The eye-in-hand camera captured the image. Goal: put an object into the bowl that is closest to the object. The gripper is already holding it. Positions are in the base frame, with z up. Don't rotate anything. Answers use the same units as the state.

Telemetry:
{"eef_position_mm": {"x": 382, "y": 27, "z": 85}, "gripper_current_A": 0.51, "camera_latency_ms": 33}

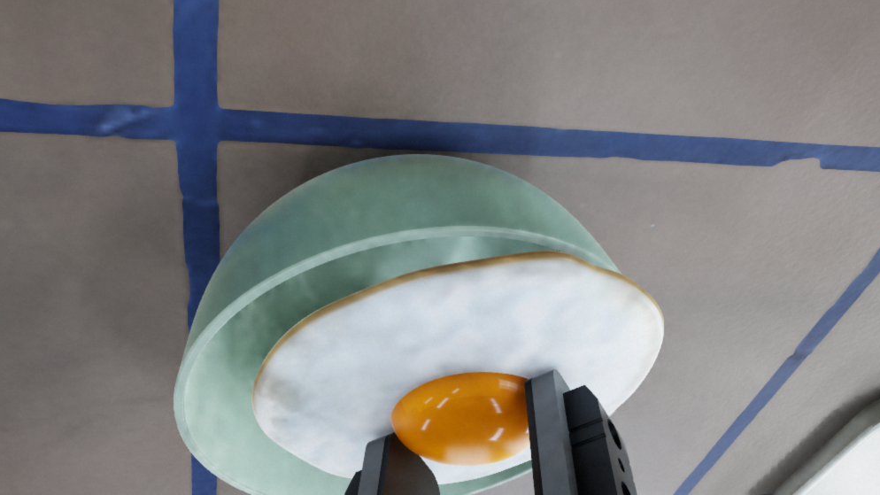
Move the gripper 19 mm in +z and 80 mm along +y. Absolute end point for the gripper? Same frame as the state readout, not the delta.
{"x": 382, "y": 107, "z": 104}
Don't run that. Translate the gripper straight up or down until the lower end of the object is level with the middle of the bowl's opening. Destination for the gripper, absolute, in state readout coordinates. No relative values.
{"x": 382, "y": 27, "z": 77}
